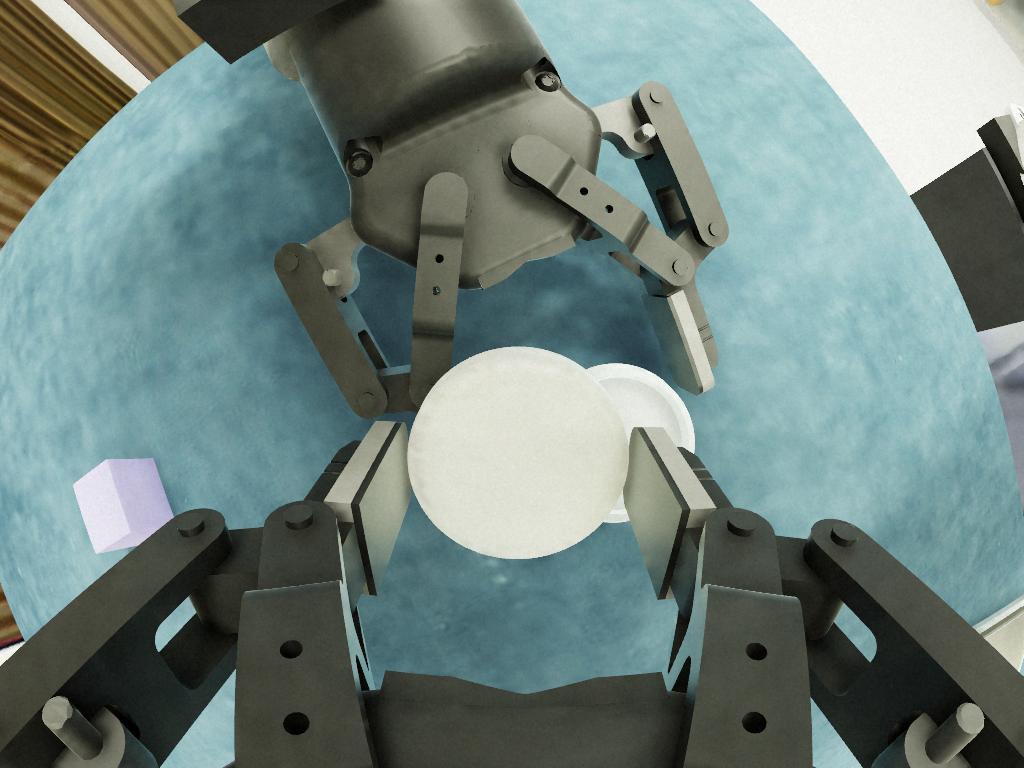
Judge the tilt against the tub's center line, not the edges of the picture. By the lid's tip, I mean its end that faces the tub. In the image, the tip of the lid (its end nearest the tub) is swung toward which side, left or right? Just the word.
left

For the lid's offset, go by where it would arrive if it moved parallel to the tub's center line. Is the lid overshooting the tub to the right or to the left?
left

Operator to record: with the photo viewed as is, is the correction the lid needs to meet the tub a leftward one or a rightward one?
Rightward

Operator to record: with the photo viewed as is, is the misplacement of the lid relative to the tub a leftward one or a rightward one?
Leftward

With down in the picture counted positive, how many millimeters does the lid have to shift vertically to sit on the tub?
-0.8 mm

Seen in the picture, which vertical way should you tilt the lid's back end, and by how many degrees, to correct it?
Up, 19°

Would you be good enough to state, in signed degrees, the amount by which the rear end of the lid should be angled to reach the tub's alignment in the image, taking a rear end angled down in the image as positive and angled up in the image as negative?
-19°
